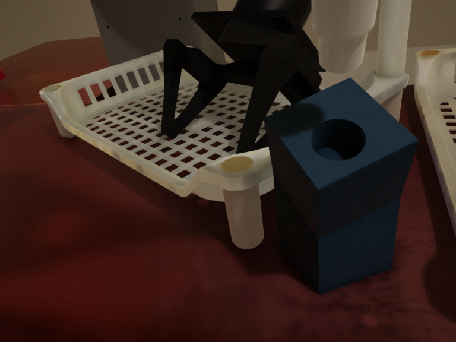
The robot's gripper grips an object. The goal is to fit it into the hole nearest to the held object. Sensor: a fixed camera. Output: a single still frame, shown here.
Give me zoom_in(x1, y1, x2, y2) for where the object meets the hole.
zoom_in(170, 0, 430, 260)
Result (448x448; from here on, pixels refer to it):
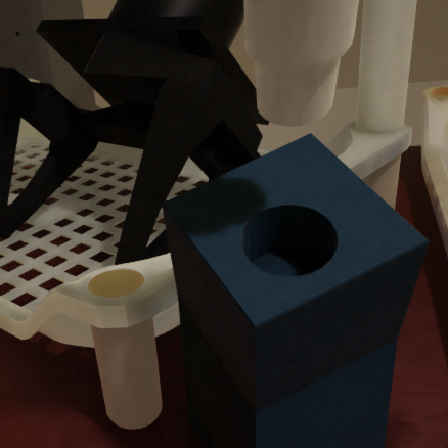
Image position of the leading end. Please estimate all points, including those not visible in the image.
(294,101)
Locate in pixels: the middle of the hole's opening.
(288,239)
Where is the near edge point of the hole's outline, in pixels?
(286,276)
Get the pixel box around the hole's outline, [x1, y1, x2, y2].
[241, 204, 338, 276]
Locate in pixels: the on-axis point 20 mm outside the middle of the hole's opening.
(292,174)
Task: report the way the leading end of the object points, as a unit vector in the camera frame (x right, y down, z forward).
[0.20, 0.56, 0.80]
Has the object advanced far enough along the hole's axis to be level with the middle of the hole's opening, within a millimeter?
No
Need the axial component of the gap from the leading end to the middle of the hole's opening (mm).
28
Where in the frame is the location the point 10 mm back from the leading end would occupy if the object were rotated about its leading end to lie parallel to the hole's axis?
(296,58)
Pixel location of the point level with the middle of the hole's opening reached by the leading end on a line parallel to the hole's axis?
(289,196)
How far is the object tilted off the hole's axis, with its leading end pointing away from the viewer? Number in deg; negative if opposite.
1
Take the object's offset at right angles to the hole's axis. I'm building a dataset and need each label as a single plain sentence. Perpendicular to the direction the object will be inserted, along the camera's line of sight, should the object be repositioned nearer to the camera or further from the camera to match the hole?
It should be repositioned nearer to the camera.
